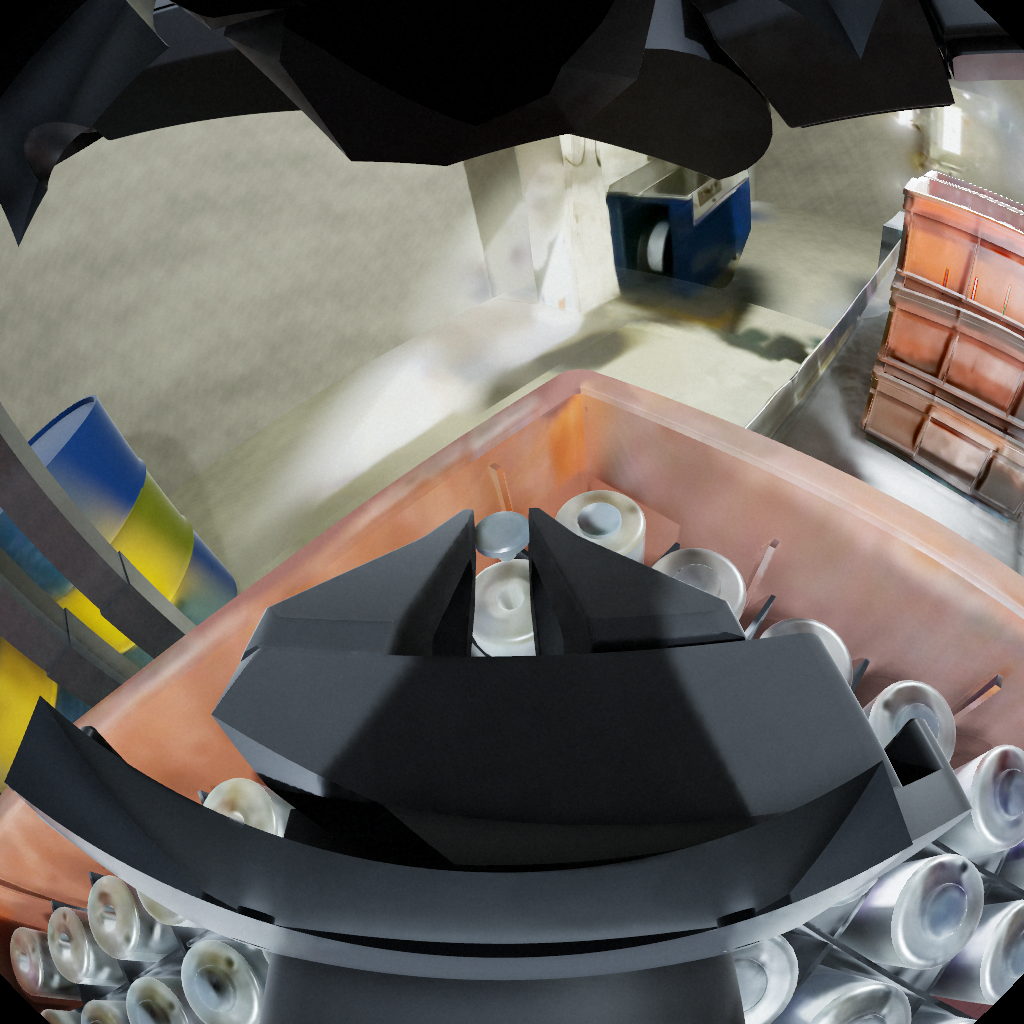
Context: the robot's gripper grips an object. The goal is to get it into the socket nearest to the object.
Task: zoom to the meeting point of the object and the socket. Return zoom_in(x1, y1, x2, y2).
zoom_in(450, 510, 600, 660)
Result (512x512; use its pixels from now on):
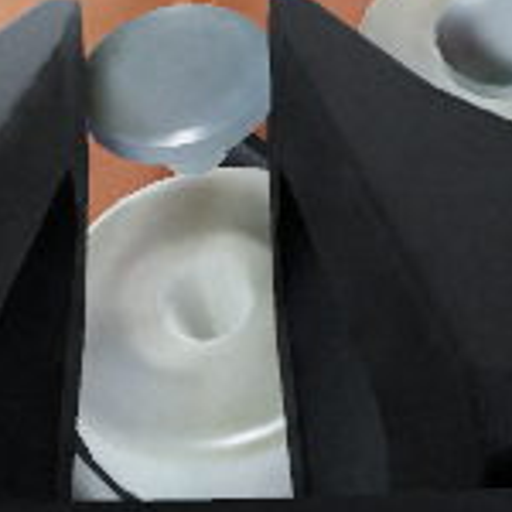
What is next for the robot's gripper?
Swing the object's top 4 degrees to the near side, pivoting on its lower end. Shift the object 3.1 mm left and 3.7 mm to the far side. Then guide it straight in.
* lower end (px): (195,152)
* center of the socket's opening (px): (205,300)
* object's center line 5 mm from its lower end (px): (184,109)
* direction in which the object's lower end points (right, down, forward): [0.17, 0.74, 0.65]
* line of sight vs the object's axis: 45 degrees
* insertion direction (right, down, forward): [0.18, 0.68, 0.71]
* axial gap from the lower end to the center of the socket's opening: 25.6 mm
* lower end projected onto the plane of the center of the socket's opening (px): (247,320)
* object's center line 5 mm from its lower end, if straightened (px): (183,113)
